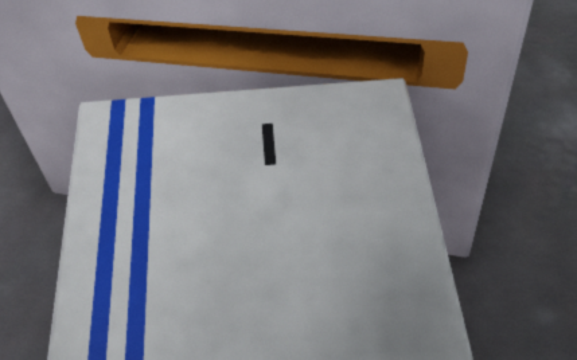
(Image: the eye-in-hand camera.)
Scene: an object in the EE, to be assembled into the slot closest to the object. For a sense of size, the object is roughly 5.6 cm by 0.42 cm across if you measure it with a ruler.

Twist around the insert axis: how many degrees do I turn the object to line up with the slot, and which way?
4°, counterclockwise
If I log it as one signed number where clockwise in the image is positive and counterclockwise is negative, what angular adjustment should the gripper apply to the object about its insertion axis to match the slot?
-4°
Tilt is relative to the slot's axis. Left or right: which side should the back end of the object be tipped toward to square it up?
Left
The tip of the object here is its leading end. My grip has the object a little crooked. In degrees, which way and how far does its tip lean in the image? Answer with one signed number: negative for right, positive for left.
20°
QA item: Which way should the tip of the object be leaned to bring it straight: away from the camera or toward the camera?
The tip should be leaned 3° away from the camera.
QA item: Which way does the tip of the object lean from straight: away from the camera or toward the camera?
The tip leans 3° toward the camera.
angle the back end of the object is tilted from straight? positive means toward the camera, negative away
-3°
